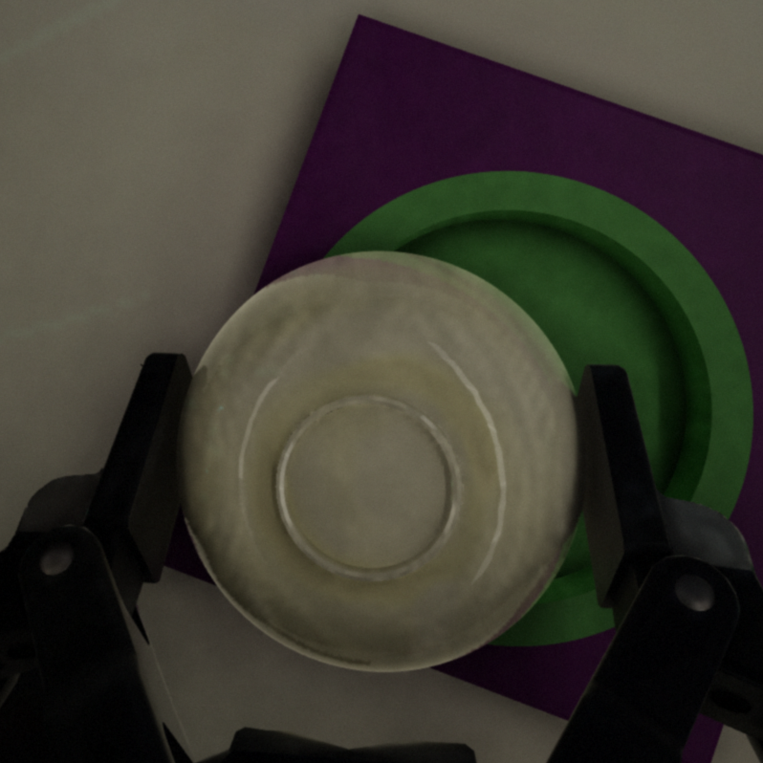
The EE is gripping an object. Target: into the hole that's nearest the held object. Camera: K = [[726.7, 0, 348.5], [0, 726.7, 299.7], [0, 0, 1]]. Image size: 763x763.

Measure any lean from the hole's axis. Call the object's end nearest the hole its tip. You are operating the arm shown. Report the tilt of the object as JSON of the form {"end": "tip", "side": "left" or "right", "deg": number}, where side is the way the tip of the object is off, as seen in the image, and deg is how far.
{"end": "tip", "side": "right", "deg": 4}
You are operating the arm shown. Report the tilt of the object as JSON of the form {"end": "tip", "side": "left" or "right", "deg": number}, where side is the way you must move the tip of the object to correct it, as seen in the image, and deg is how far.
{"end": "tip", "side": "left", "deg": 4}
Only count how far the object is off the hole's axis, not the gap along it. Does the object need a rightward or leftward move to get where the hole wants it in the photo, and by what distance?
Rightward, 29.1 mm
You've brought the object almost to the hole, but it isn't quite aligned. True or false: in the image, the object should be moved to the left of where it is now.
False
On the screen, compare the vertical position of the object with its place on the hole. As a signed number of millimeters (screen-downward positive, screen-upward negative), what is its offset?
+8.0 mm
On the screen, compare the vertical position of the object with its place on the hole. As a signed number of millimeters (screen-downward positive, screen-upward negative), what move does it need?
-8.0 mm
